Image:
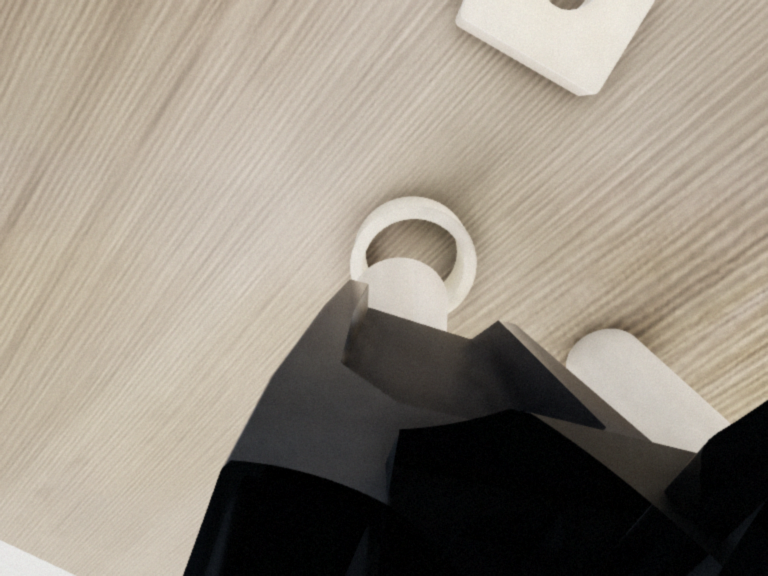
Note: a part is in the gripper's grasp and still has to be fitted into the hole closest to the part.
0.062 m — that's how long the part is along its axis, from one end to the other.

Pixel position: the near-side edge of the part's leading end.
[394, 257]
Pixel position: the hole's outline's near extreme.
[409, 219]
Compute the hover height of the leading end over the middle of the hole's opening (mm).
30 mm
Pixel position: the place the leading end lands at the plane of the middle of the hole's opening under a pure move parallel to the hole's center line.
[397, 261]
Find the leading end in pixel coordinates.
[399, 302]
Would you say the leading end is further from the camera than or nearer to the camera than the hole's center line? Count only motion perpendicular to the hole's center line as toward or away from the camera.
Nearer
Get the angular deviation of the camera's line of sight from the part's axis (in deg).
25.5 deg
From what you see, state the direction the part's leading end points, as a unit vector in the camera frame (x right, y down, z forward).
[0.00, -0.39, 0.92]
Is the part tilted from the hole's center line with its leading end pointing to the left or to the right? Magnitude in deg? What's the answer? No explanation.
Left, 1.2 deg
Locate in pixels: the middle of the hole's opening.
[413, 269]
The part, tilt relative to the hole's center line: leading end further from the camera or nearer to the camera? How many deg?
Further, 0.2 deg
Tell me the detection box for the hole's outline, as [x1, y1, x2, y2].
[363, 219, 463, 314]
